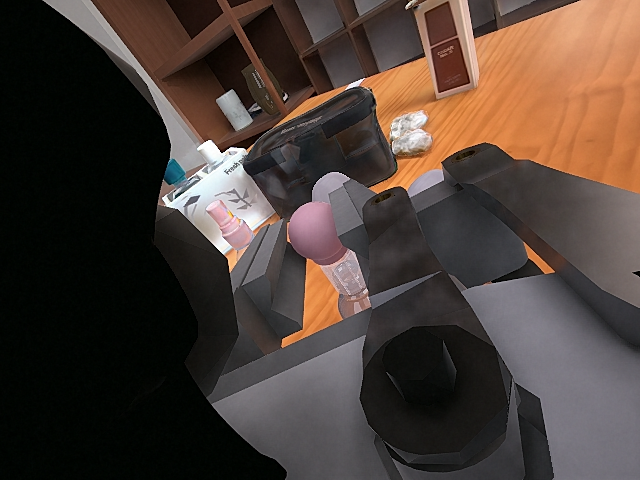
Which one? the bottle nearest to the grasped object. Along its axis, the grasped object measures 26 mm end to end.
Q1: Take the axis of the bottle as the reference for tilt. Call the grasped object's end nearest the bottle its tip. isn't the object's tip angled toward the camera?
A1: no
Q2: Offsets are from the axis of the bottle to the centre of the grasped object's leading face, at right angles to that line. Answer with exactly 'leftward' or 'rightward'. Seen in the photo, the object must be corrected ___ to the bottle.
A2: rightward
